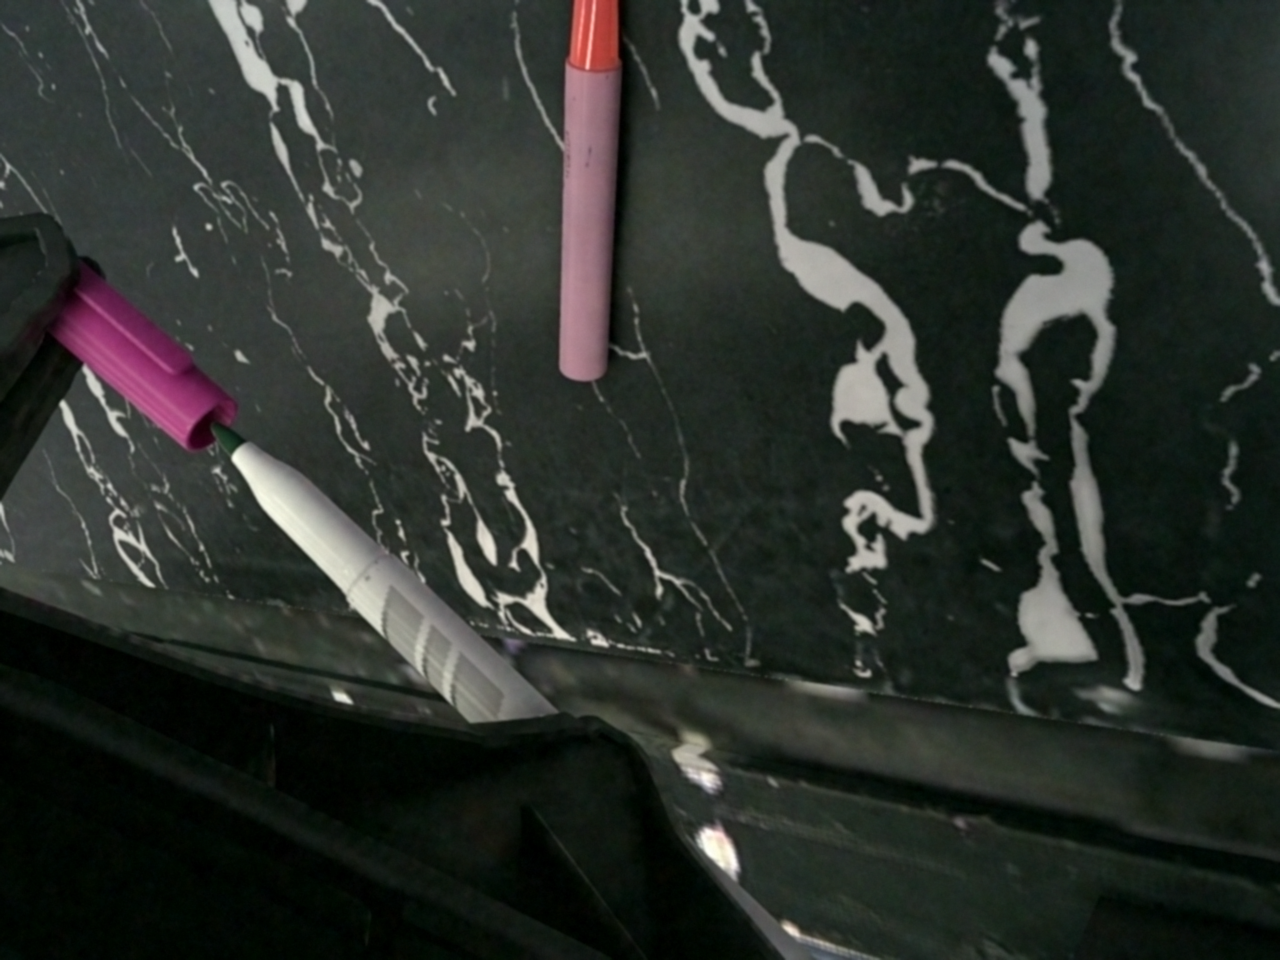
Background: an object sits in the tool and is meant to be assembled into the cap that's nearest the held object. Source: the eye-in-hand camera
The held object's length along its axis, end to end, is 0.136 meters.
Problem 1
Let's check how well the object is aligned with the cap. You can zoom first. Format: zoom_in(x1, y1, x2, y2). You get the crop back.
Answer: zoom_in(160, 320, 380, 540)
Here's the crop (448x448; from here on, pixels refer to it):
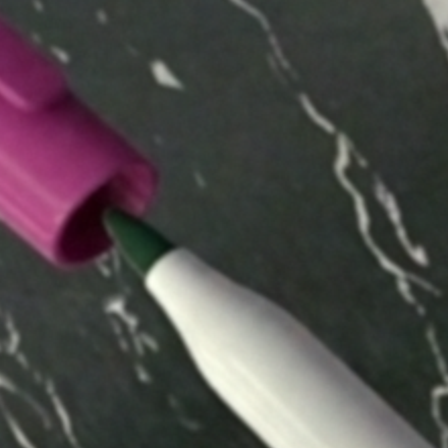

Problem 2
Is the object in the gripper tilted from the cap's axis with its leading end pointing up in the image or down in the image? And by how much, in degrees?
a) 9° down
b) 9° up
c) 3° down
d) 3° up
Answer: d

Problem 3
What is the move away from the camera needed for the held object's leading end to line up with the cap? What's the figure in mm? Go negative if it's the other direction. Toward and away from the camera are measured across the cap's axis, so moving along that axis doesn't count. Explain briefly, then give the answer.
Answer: Leading end at (107, 210), cap at (106, 215)
Gap along the axis ≈ 0.2 mm
Pushed straight in, it lands at (105, 208)
Its miss has a component of 5.6 px closer to the camera
Scale that way ≈ 5.73 px/mm
Offset = 5.6 / 5.73 = 1.0 mm
So: 1.0
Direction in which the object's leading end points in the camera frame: [-0.73, -0.66, 0.17]
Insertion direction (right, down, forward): [-0.77, -0.62, 0.16]
